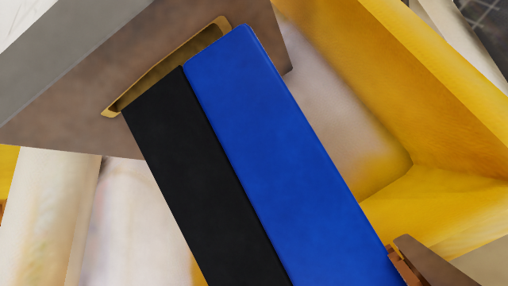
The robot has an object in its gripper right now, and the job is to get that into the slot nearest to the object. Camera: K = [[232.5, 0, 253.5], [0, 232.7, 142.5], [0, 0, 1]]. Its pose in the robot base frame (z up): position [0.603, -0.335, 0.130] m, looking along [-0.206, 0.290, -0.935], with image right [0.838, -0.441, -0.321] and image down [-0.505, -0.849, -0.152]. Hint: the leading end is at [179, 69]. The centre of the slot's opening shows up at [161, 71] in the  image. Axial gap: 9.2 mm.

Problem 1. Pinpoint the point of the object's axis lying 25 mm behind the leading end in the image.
[217, 142]
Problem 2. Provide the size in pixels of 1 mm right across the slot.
3.0
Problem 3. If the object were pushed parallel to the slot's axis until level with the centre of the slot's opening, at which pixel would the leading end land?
[168, 47]
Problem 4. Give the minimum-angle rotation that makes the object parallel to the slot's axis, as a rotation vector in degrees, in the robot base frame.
[-9, 0, 1]
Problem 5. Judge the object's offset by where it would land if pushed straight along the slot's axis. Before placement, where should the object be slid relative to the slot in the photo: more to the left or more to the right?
It should be slid more to the left.
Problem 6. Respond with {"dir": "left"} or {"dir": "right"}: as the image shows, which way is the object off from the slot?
{"dir": "right"}
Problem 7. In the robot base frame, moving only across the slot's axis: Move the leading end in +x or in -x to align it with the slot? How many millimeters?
9 mm -x
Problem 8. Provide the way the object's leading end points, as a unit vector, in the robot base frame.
[0.01, 0.99, 0.16]
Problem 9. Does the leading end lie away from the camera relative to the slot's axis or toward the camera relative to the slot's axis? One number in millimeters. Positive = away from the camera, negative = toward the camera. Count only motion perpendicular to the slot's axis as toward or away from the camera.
-9
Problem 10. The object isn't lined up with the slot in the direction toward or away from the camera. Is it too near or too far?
Too near
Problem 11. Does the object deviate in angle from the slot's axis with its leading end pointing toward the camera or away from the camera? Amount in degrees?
9° toward
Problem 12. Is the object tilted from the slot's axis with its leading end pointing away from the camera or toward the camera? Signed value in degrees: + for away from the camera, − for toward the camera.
-9
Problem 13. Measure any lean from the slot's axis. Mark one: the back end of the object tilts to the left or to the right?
right
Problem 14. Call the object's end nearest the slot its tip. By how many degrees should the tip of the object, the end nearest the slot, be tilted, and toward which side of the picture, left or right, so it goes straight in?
3° to the right
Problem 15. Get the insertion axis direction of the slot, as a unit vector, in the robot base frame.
[0.00, 1.00, 0.00]
